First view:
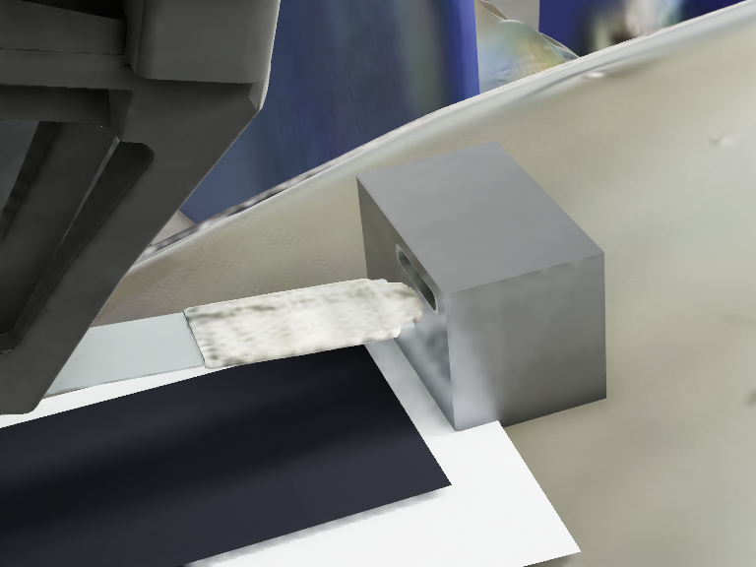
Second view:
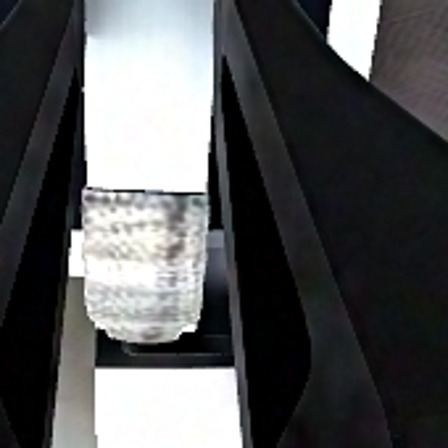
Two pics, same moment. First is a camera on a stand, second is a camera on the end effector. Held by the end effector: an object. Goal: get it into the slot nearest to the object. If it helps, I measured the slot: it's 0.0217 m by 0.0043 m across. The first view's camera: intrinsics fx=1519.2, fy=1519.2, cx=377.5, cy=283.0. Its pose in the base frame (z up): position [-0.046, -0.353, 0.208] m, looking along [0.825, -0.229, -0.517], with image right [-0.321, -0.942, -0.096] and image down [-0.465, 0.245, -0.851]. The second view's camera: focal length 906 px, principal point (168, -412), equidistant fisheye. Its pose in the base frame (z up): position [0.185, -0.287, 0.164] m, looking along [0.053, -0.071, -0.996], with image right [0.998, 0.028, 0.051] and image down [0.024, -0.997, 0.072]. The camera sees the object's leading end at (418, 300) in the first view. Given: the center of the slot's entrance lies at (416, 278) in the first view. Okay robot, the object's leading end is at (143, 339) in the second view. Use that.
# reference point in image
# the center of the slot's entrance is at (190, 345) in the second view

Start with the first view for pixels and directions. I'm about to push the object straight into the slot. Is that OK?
Not yet. Swing the object's rear end 5° toward the bottom of the picture and 4° away from the viewer, pivoting on its leading end. Twist it 3° anticlockwise, as seen from its rear end. Move the object 4 mm toward the top of the picture and 7 mm away from the viewer. Then push it straight in.
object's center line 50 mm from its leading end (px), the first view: (160, 345)
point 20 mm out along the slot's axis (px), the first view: (319, 303)
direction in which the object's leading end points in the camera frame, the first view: [0.94, -0.16, 0.29]
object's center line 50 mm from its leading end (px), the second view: (145, 161)
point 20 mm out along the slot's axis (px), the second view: (194, 277)
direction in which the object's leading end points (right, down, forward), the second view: [-0.02, 0.98, 0.18]
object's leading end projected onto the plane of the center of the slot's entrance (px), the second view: (143, 347)
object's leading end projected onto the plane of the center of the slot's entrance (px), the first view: (430, 297)
